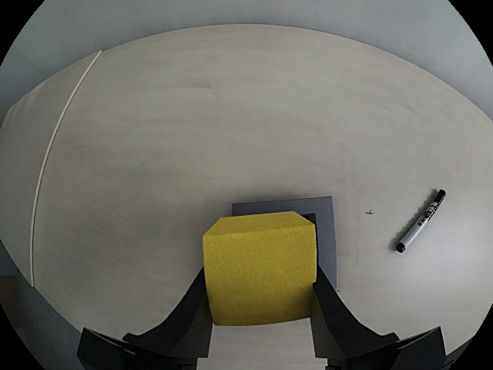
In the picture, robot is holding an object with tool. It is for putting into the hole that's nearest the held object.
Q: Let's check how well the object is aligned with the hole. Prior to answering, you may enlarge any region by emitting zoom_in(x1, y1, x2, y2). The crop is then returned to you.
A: zoom_in(160, 140, 370, 350)
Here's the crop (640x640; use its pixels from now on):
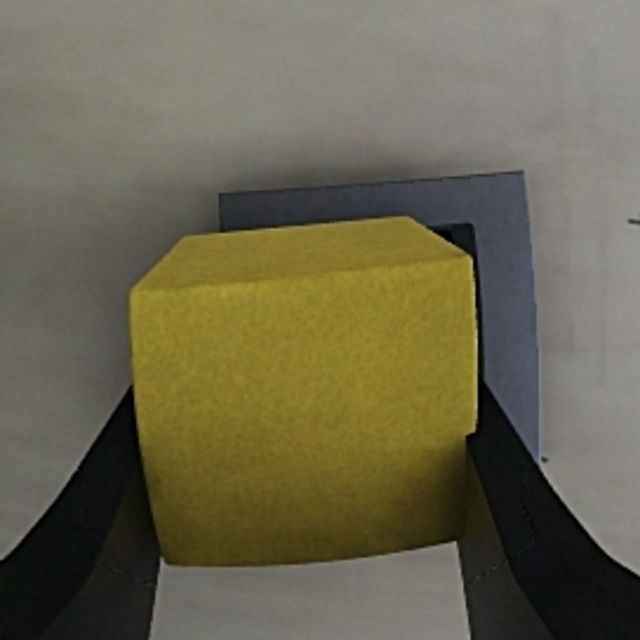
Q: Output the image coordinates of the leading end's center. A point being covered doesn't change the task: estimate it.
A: (303, 335)
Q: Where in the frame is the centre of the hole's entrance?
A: (380, 334)
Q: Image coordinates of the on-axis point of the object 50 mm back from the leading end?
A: (309, 419)
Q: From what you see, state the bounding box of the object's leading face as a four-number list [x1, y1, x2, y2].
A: [177, 213, 419, 437]
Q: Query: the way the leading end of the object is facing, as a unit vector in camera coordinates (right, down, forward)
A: [0.04, 0.01, 1.00]
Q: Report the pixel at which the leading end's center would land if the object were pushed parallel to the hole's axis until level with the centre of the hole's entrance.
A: (303, 327)
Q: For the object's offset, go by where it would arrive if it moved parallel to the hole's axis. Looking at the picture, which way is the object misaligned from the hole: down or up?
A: Up
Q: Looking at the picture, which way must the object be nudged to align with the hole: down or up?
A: Down
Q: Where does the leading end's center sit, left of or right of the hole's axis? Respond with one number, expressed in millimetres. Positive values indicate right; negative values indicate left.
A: -24.2
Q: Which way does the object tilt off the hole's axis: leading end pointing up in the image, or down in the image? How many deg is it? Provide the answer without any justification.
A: Up, 13°
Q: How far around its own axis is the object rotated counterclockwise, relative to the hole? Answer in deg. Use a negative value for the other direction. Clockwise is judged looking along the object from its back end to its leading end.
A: 2
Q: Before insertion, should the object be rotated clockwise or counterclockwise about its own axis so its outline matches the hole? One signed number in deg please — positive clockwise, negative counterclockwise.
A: 2
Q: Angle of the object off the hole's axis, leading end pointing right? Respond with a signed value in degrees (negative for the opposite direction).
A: -1
